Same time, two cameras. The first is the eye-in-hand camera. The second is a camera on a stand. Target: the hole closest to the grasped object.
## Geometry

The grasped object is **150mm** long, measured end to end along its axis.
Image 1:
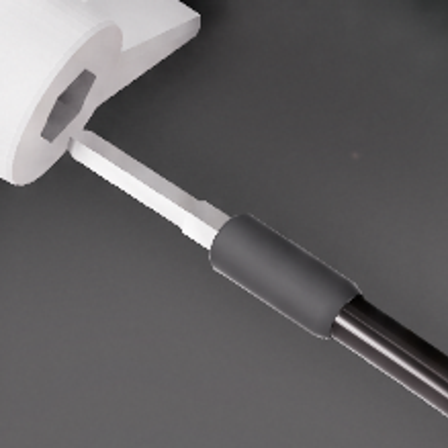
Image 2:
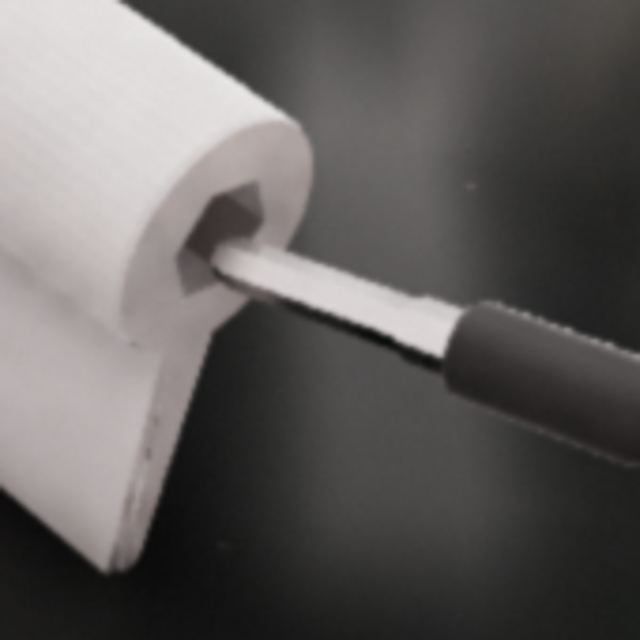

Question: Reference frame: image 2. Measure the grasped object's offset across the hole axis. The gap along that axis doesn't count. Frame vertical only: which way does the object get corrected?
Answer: Toward the top

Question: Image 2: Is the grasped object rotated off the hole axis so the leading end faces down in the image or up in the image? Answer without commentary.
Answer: down

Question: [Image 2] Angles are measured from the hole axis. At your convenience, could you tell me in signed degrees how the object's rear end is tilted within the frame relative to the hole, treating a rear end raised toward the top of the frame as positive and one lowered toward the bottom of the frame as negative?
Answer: +13.4°

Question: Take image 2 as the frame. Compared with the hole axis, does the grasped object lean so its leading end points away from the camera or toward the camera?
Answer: away

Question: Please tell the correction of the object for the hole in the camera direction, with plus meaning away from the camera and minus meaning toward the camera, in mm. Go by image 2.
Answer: +2.6 mm

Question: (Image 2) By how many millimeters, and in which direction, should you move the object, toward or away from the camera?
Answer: 2.6 mm away from the camera
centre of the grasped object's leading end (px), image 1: (75, 139)
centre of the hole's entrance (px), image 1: (68, 105)
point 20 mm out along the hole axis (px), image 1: (232, 208)
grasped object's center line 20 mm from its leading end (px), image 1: (224, 240)
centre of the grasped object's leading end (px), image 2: (221, 257)
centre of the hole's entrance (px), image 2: (220, 238)
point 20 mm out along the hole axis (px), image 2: (424, 386)
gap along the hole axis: 2.3 mm
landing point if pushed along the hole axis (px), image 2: (198, 240)
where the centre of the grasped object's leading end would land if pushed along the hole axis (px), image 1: (56, 127)

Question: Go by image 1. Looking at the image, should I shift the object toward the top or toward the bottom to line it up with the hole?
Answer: Shift it toward the top of the image.

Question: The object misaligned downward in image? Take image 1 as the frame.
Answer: Yes
